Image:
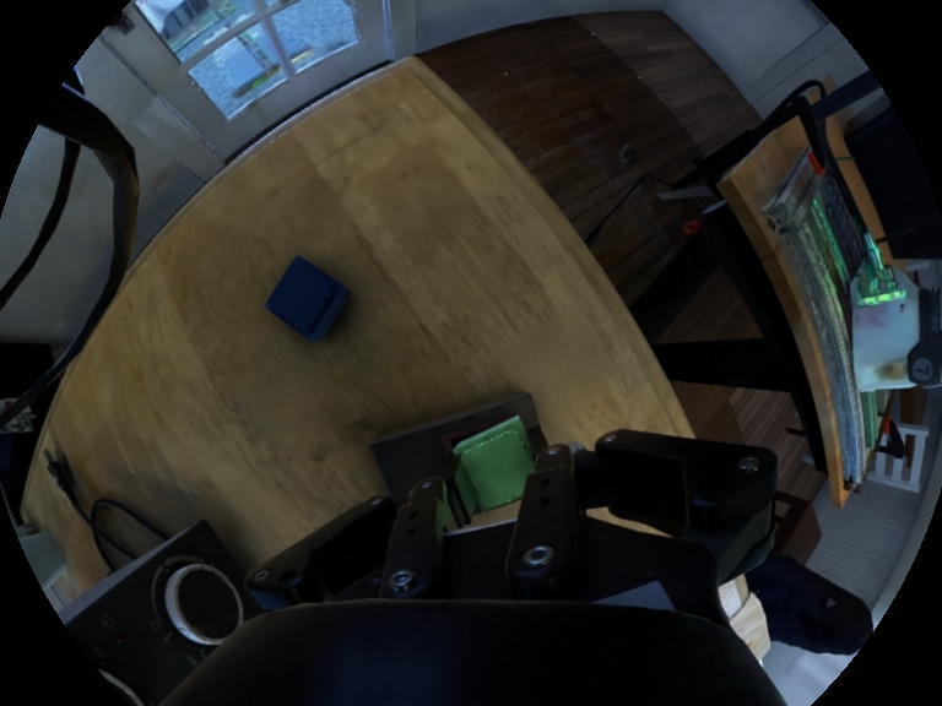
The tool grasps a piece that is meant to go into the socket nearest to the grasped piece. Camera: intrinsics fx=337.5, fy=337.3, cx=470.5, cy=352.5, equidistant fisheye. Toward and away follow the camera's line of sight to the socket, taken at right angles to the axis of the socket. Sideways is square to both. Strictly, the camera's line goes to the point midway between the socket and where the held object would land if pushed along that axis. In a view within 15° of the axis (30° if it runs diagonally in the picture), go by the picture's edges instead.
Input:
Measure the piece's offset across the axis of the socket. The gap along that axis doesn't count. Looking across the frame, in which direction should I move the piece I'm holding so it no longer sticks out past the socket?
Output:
To the left.
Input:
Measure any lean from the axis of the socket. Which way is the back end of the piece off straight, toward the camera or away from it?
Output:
Toward the camera, by 11°.
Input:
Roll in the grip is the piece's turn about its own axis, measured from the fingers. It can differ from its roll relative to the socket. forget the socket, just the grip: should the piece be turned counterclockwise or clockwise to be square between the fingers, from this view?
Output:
clockwise
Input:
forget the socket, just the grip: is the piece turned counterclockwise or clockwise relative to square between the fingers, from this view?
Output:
counterclockwise
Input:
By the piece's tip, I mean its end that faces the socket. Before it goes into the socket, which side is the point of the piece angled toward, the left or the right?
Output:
It's angled toward the right.
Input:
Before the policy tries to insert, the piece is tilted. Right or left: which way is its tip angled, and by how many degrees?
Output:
Right, 10 degrees
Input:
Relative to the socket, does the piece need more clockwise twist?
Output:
Yes.
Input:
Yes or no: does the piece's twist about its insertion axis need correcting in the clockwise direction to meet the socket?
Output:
Yes
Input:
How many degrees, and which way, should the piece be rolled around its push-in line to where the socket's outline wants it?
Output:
9° clockwise.
